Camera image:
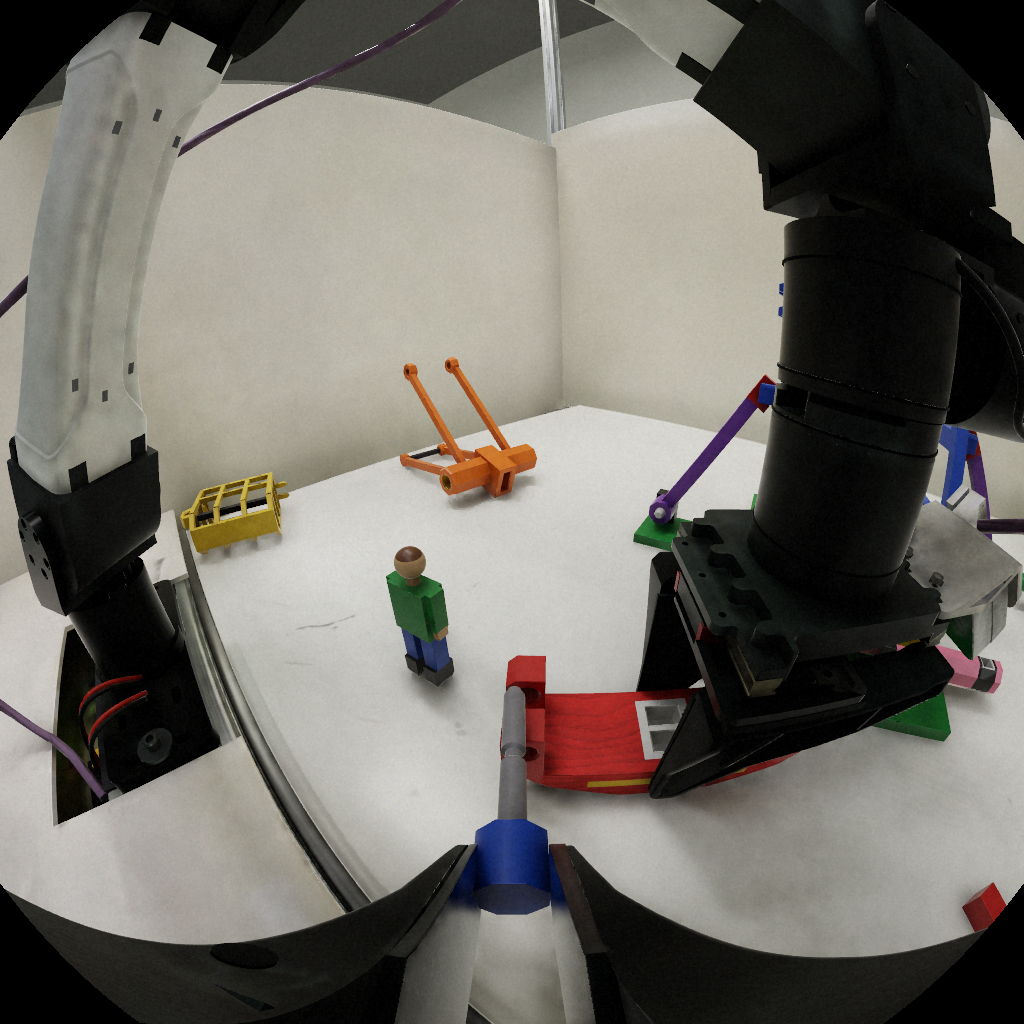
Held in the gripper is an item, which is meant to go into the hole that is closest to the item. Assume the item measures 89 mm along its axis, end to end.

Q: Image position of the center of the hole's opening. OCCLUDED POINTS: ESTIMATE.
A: (527,695)
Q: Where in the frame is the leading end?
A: (514,690)
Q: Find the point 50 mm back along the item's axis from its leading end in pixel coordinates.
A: (512,786)
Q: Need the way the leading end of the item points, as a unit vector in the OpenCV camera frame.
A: [0.01, -0.22, 0.98]
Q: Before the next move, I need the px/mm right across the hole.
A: 2.5
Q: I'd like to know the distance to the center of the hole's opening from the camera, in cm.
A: 18.3 cm
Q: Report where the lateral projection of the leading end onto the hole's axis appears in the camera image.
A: (527,706)
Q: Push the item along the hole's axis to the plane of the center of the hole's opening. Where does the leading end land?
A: (515,679)
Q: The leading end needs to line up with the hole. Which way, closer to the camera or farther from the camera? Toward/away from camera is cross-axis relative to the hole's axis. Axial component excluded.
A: farther
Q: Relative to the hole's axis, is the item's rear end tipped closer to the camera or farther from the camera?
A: closer
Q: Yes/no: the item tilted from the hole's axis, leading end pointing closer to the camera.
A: no
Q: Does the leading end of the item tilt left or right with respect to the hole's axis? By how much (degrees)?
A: left, 2°
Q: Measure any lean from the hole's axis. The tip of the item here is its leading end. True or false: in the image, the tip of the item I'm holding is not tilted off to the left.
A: False
